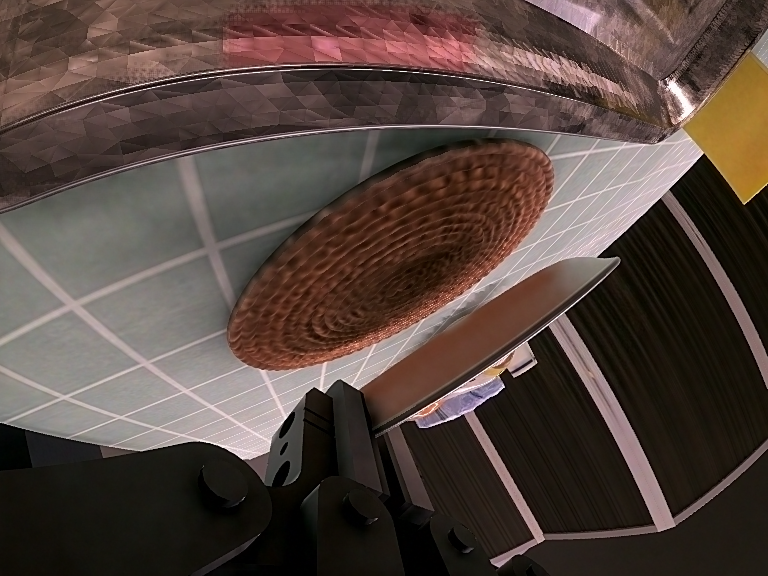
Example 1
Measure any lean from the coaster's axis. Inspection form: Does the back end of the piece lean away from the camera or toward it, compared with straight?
The back end leans 2° away from the camera.

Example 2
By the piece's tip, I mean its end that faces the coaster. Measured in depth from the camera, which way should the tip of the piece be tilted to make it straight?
Away from the camera

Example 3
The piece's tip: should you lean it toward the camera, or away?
away

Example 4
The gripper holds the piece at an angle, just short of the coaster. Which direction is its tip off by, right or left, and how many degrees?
Left, 3 degrees

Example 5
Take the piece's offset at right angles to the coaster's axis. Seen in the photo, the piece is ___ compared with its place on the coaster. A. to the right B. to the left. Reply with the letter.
B

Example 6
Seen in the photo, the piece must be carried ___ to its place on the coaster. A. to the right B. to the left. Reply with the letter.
A

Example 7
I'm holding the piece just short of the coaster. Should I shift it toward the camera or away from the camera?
I should shift it away from the camera.

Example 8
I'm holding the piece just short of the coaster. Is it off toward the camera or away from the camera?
It's off toward the camera.
